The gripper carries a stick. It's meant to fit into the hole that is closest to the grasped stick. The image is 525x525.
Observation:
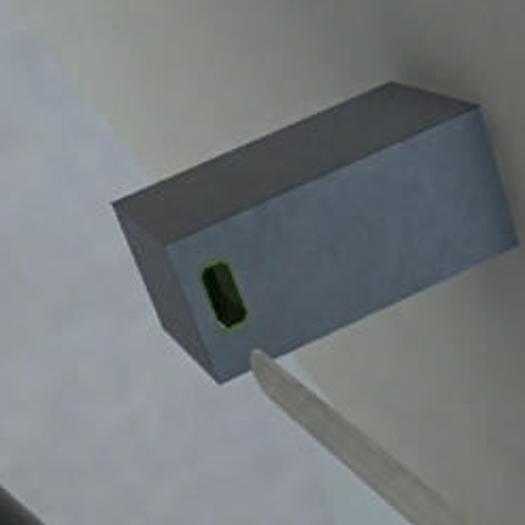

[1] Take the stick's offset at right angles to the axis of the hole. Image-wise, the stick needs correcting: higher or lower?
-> Higher

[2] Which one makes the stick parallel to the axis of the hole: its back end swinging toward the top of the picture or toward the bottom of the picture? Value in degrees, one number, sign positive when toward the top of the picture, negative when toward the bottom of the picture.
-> 0

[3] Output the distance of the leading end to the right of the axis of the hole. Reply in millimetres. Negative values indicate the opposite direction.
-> -3

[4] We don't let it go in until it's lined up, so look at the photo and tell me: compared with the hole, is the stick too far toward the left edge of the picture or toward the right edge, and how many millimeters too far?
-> Toward the left edge, 3 mm
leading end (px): (256, 367)
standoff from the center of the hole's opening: 24 mm
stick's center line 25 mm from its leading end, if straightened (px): (317, 422)
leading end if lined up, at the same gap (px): (274, 336)
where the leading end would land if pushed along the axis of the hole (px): (208, 323)
